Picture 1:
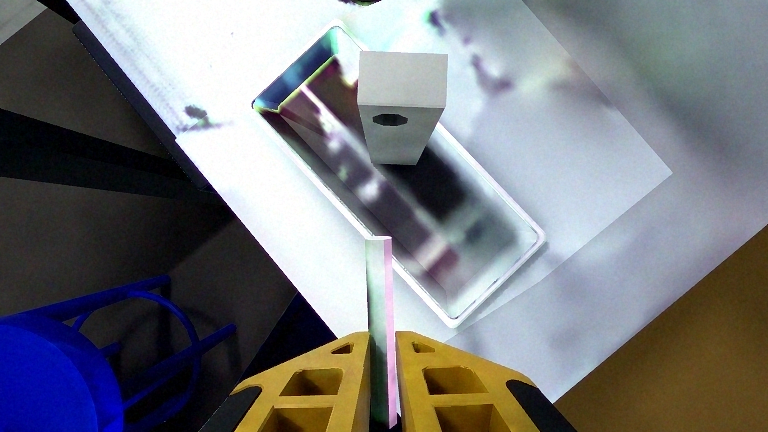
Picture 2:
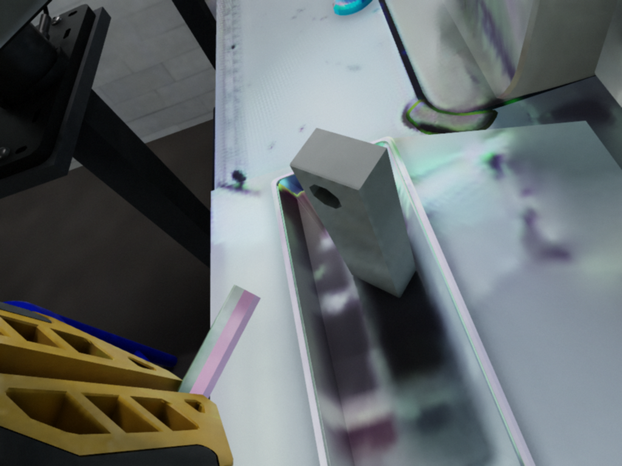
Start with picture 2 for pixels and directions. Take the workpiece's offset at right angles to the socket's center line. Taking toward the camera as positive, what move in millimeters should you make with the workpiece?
-0.9 mm

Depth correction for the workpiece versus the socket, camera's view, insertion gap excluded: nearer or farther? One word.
farther

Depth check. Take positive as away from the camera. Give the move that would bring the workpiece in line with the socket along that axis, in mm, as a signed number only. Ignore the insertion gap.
+0.9

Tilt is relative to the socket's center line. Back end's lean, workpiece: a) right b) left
a

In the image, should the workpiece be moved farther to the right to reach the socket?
Yes

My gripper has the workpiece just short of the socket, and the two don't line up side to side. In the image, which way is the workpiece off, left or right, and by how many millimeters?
Left, 2.9 mm

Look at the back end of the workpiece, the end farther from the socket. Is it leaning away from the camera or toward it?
Away
